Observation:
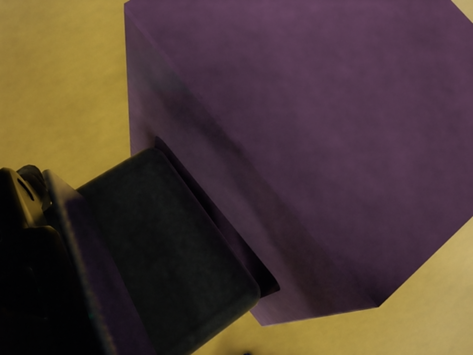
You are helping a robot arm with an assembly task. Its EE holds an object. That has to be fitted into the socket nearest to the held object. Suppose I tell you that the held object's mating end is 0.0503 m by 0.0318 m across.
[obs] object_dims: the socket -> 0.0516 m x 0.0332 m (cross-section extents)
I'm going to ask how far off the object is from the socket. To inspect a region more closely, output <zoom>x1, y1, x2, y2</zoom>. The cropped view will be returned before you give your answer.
<zoom>90, 80, 360, 350</zoom>
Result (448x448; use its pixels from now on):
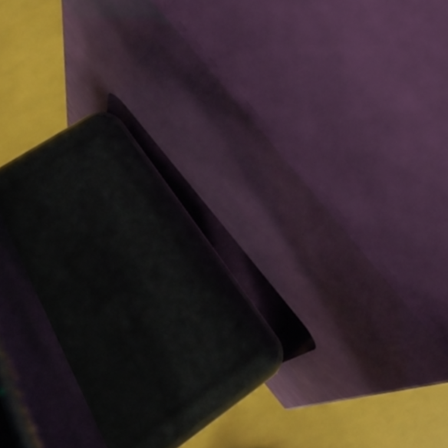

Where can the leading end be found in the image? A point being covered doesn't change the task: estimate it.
(193, 244)

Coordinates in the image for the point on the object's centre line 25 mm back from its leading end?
(66, 330)

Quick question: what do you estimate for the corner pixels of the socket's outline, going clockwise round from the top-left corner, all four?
(108, 85), (322, 346), (276, 365), (103, 150)

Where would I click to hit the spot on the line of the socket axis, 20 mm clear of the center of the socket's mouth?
(104, 310)

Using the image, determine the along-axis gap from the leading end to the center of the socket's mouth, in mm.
1.7 mm

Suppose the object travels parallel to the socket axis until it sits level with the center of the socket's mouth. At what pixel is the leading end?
(200, 238)

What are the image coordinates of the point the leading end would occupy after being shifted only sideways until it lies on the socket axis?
(191, 242)

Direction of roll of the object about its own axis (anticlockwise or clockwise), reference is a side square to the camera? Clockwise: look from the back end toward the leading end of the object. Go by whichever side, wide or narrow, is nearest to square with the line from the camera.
Anticlockwise

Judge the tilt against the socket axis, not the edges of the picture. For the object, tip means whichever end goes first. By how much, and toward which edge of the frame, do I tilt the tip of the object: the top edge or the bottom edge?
4° toward the top edge

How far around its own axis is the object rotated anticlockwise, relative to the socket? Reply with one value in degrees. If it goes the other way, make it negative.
1

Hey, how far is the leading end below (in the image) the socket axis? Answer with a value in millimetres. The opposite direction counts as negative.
0.4

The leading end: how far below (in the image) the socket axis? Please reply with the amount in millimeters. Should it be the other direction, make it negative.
0.4

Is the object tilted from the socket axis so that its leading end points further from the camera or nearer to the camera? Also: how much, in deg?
Nearer, 1°

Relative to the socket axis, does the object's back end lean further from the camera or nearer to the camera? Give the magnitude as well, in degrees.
Further, 1°

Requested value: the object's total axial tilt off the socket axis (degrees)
4°
